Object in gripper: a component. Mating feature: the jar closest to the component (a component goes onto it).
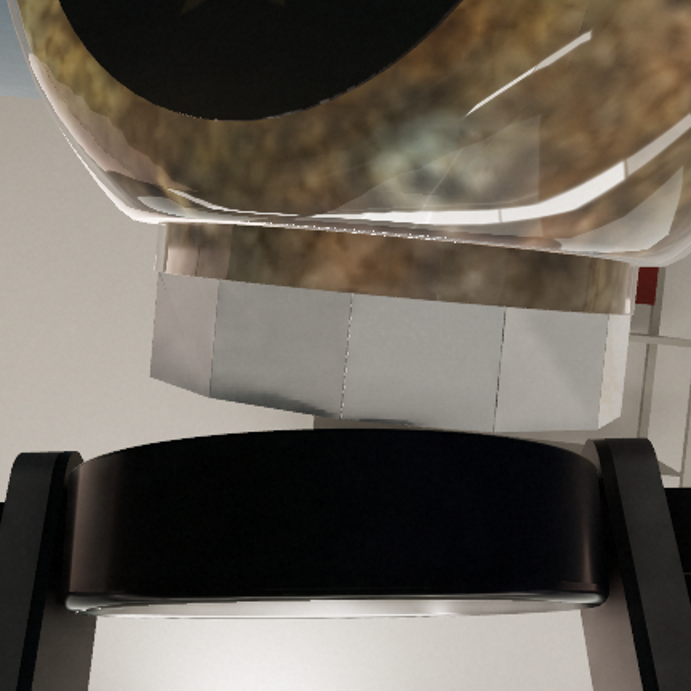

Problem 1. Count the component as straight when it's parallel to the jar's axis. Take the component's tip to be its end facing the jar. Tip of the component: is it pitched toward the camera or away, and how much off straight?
Away, 21°
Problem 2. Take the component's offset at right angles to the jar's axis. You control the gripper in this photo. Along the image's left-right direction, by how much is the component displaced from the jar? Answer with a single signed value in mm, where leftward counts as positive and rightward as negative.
+4.9 mm
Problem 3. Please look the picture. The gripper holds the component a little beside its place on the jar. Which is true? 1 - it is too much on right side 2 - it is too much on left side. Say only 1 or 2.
2
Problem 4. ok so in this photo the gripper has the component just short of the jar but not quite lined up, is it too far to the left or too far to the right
too far to the left
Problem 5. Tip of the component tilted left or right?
Left
